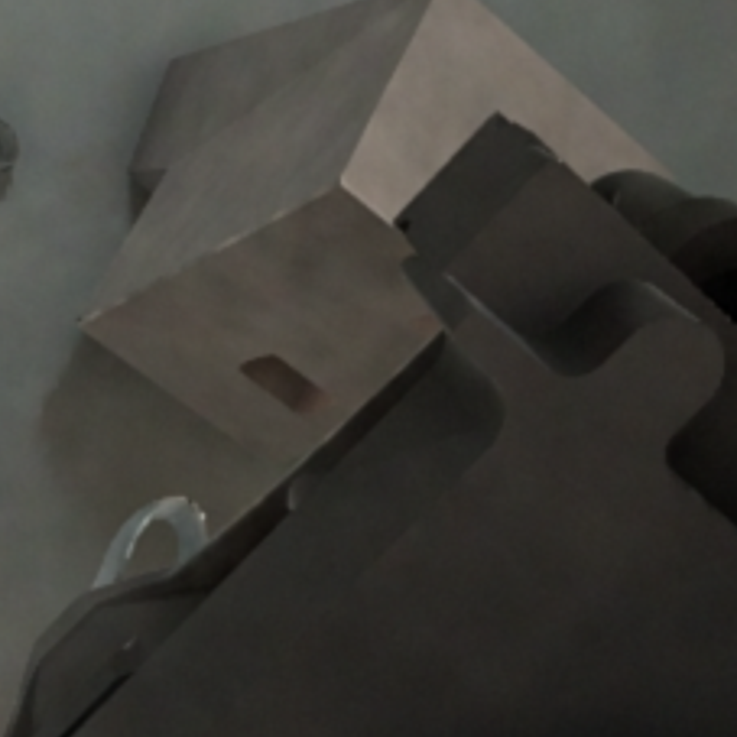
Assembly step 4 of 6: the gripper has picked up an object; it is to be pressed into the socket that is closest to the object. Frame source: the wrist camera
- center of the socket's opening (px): (286, 385)
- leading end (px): (182, 506)
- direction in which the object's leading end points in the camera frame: [0.43, -0.75, 0.50]
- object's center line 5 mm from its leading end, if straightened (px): (168, 533)
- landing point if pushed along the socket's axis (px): (248, 375)
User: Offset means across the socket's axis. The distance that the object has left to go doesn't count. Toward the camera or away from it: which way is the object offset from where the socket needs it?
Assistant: Away
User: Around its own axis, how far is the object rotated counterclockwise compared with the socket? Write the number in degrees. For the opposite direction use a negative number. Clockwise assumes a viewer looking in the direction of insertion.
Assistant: +9
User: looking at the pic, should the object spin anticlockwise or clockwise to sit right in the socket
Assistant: clockwise
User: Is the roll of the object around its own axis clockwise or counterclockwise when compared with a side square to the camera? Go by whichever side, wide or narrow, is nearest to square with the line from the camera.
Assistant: clockwise
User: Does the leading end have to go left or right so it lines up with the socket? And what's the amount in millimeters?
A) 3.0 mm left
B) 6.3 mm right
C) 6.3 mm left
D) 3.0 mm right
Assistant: B
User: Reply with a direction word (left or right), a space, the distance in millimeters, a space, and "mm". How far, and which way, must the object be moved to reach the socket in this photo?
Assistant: right 6.3 mm
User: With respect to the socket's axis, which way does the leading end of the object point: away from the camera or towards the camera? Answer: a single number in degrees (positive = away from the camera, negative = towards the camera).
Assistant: +3
